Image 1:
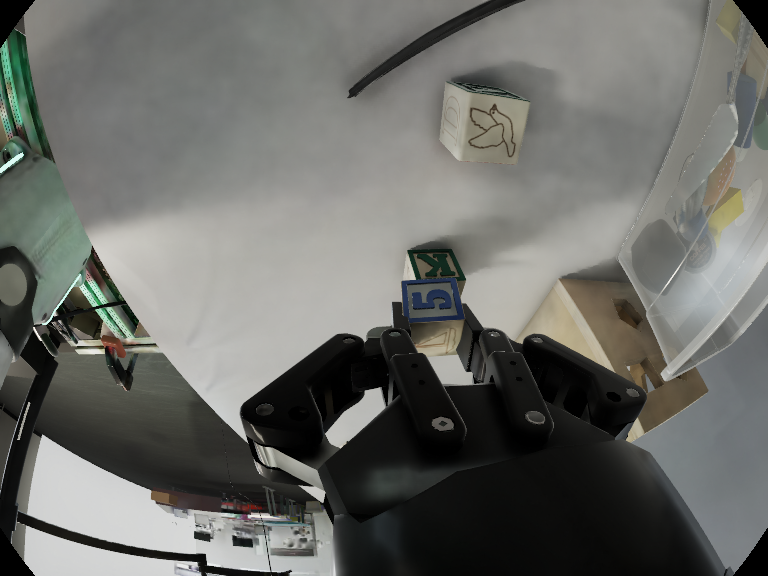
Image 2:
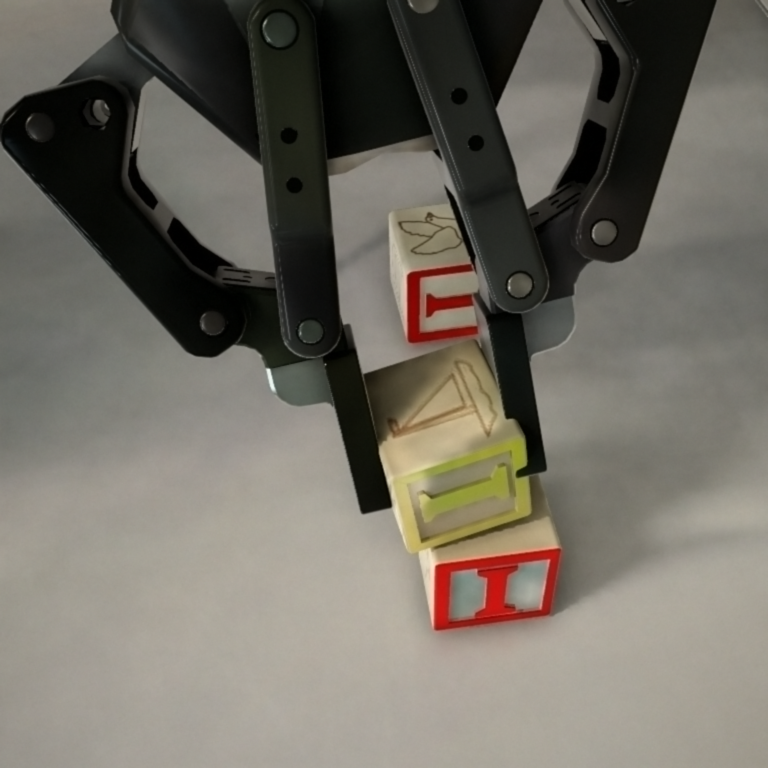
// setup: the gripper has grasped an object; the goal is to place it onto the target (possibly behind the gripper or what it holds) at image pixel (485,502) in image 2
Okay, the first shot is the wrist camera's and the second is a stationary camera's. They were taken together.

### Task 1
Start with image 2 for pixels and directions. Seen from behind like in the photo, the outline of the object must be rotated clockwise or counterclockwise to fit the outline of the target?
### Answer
clockwise

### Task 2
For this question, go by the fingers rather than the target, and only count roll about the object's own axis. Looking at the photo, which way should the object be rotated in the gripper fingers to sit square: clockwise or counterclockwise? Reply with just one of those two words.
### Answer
clockwise

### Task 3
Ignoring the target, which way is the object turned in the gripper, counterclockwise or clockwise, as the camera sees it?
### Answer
It's turned counterclockwise in the gripper.

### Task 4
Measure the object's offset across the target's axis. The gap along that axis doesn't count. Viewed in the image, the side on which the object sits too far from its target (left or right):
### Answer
Left

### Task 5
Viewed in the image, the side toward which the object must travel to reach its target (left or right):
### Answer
Right

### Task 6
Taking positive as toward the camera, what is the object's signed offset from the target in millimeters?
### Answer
-3 mm

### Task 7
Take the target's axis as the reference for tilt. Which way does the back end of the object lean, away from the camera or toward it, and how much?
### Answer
Toward the camera, 2 degrees.

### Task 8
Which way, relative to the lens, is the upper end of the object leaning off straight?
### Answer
Toward the lens

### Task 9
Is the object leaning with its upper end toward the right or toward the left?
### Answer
Its upper end is leaning toward the left.
